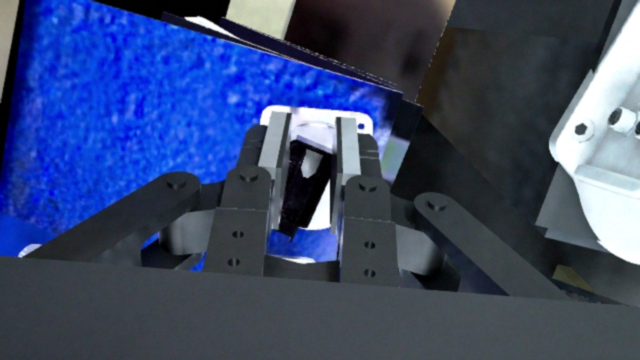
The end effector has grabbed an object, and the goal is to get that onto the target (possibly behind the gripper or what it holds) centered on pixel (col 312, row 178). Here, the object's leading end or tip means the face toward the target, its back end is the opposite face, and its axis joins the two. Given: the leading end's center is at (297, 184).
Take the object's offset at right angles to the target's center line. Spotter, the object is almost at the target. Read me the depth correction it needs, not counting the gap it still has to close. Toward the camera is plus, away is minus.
-0.6 mm

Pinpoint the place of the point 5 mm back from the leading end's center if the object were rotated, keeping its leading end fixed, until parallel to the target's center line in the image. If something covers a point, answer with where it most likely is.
(296, 188)

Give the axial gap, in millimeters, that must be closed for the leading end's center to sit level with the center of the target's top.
11.3 mm

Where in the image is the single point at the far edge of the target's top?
(307, 230)

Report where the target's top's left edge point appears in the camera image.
(257, 173)

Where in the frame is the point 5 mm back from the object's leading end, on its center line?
(297, 188)

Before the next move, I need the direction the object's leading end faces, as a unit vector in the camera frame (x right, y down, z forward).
[0.00, -0.29, 0.96]

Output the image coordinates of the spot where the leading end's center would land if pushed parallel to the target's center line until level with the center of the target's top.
(298, 175)
